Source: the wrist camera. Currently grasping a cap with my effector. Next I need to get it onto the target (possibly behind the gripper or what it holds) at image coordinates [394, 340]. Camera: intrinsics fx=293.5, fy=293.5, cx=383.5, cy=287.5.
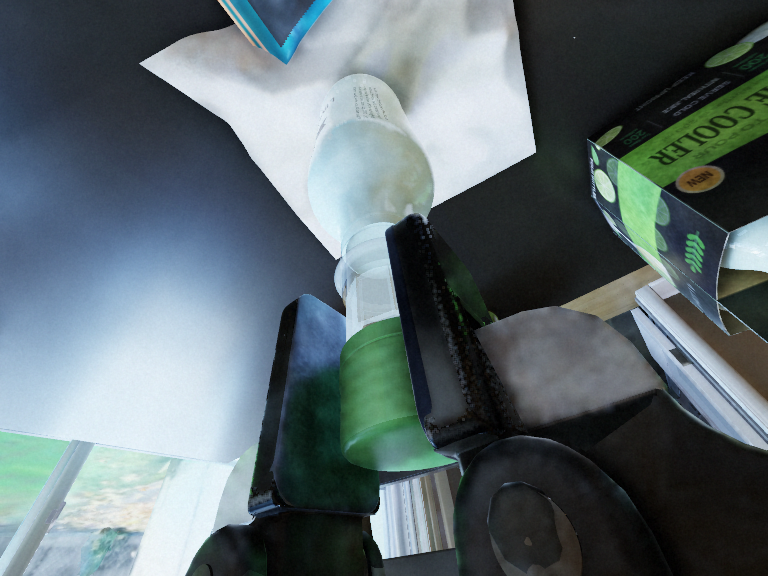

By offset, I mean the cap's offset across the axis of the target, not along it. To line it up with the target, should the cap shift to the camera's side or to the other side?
the other side

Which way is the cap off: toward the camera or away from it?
Toward the camera, 1.7 mm.
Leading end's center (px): x=404, y=356
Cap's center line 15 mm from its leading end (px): x=417, y=434
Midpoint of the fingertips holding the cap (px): x=375, y=288
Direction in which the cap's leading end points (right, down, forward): [-0.09, -0.70, 0.71]
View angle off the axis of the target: 56°
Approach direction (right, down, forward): [-0.10, -0.71, 0.70]
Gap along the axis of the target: 5.2 mm
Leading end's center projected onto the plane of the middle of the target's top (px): x=401, y=335
